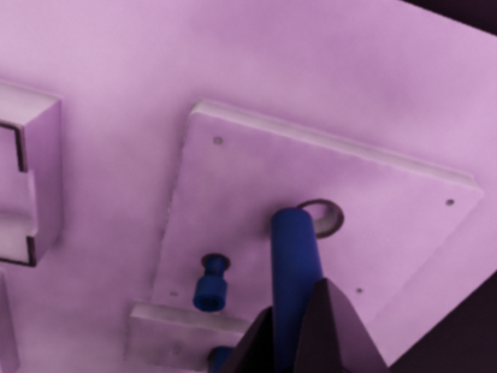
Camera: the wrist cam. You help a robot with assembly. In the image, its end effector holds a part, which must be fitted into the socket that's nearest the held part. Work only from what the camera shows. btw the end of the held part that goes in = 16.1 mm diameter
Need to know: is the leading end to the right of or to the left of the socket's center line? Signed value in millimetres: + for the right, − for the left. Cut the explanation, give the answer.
-9.6

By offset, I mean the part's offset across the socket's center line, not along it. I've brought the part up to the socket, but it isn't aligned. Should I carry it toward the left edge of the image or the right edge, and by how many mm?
The right edge, 9.6 mm

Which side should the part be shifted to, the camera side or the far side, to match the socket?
The far side, 6.3 mm.

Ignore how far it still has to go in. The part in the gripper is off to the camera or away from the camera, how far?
To the camera, 6.3 mm.
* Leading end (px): [291, 222]
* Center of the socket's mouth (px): [316, 220]
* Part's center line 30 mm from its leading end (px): [299, 300]
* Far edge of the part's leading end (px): [293, 236]
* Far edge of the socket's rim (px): [317, 234]
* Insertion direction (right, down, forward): [0.00, -0.51, 0.86]
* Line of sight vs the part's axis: 46.7°
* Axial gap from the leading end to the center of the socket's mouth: 5.5 mm
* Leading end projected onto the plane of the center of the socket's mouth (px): [290, 211]
